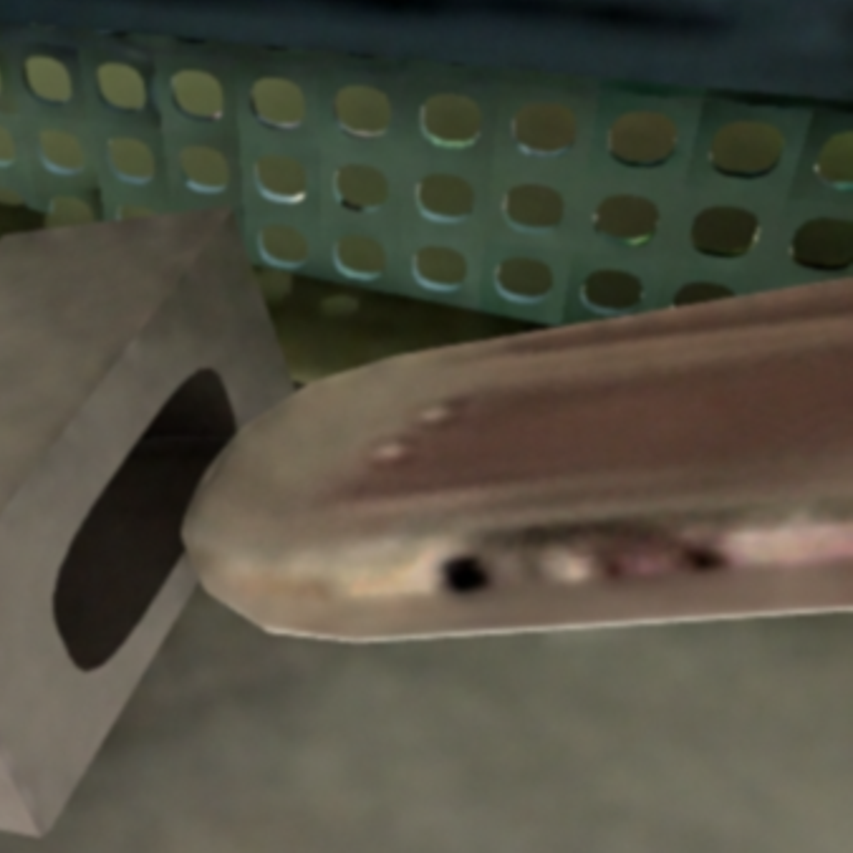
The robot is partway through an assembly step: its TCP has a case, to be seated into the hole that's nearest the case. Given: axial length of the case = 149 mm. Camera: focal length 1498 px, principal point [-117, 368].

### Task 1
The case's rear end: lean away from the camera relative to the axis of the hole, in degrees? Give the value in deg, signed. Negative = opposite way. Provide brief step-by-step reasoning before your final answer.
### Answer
If it were straight, the case would be seen about 61° from end-on
It's seen about 66° from end-on
Its rear end leans 66 - 61 = 5° away from the camera, so its leading end points toward the camera
=> +5

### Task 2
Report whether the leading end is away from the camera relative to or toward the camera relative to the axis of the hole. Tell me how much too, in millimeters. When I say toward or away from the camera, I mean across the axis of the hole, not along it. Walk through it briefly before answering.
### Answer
Leading end at [198, 509], hole at [153, 509]
Gap along the axis ≈ 4.7 mm
Pushed straight in, it lands at [153, 508]
Its miss has a component of 0.7 px away from the camera
Scale that way ≈ 5.63 px/mm
Offset = 0.7 / 5.63 = 0.1 mm
=> Away, 0.1 mm

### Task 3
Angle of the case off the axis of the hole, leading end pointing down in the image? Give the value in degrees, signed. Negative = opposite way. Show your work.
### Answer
Leading end at [198, 509]
30 mm back along its center line: [549, 465]
If it were straight, that would be at [543, 514]
The difference has a component of 49.1 px up in the image
At about 12.79 px/mm, that's 49.1 / 12.79 = 3.8 mm
Its rear end leans asin(3.8 / 30) = 7° that way, so its leading end points down in the image
=> +7

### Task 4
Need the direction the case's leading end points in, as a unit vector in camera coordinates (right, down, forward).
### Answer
[-0.81, 0.17, 0.57]

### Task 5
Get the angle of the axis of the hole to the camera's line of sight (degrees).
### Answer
59 degrees

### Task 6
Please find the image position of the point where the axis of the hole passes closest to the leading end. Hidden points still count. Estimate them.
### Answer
[198, 510]
